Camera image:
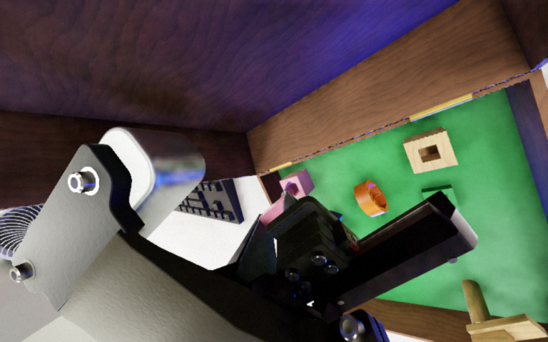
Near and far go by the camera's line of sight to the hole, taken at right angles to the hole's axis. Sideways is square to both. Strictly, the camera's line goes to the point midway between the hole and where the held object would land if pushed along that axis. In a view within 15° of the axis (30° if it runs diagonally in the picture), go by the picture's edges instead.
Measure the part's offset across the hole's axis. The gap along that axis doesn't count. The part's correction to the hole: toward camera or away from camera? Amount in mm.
Toward camera, 4.3 mm.
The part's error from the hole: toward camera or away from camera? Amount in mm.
Away from camera, 4.3 mm.
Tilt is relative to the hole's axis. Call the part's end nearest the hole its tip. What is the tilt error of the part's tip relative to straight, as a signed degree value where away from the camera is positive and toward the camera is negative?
+20°
